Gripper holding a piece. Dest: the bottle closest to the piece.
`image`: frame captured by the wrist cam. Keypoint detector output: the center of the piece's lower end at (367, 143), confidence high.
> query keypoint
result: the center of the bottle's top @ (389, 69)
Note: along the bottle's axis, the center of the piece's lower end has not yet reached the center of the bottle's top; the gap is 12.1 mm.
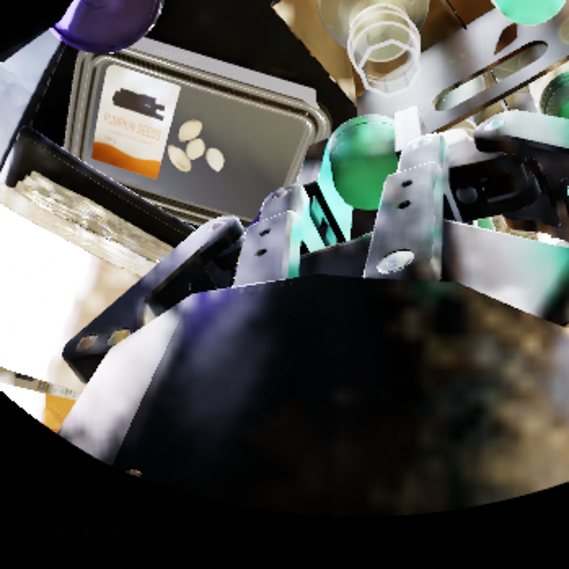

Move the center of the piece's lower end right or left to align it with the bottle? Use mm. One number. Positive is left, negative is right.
-11.3
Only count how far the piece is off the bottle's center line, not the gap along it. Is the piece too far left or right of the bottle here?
left
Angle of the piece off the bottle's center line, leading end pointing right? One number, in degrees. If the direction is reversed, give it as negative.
-2
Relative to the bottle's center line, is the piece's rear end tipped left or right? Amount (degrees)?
Right, 2°
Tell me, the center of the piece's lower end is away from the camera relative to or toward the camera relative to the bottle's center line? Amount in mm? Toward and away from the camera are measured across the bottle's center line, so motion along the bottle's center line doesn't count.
Away, 18.8 mm
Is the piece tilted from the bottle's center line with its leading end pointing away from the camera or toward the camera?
Toward
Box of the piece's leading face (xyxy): [328, 114, 406, 170]
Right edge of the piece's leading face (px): (406, 135)
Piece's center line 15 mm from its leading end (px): (374, 178)
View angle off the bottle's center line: 26°
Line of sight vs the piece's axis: 45°
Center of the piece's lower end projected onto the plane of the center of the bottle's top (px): (365, 124)
